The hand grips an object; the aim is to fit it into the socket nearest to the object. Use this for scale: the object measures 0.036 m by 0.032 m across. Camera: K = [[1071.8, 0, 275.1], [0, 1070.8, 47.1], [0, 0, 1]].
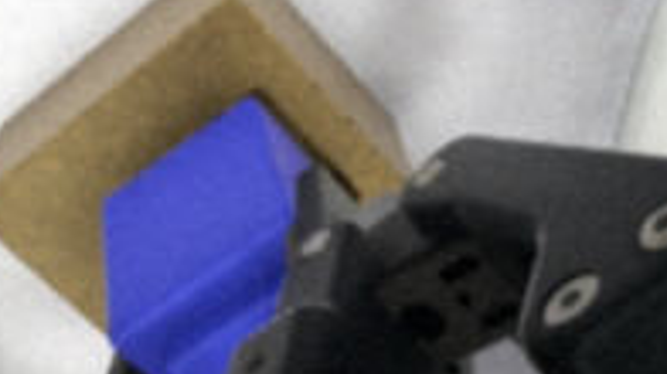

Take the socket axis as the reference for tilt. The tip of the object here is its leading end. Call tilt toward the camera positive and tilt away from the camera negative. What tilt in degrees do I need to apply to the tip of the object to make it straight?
-5°
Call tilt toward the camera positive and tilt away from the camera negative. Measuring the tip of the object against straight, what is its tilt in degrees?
+5°
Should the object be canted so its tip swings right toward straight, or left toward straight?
Right
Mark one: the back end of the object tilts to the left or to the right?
right
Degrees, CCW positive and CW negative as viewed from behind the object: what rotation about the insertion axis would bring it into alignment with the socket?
4°
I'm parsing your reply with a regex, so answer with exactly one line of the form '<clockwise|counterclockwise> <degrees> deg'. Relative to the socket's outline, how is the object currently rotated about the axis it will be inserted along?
clockwise 4 deg
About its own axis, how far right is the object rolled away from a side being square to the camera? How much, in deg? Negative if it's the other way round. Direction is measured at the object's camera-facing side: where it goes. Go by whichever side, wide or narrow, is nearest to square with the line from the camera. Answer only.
-27
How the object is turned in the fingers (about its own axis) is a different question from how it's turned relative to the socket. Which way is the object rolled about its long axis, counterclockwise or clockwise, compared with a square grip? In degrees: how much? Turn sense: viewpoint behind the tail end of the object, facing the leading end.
Clockwise, 4°
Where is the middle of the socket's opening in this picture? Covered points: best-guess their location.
[240, 196]
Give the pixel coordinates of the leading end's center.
[223, 198]
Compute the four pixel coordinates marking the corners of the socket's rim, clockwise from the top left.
[115, 195], [258, 83], [364, 197], [224, 300]
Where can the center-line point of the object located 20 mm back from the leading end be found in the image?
[238, 263]
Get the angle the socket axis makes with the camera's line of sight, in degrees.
30°
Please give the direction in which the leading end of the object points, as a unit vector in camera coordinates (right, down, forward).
[-0.17, -0.45, 0.88]
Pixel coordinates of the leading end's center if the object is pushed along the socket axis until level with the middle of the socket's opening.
[223, 185]
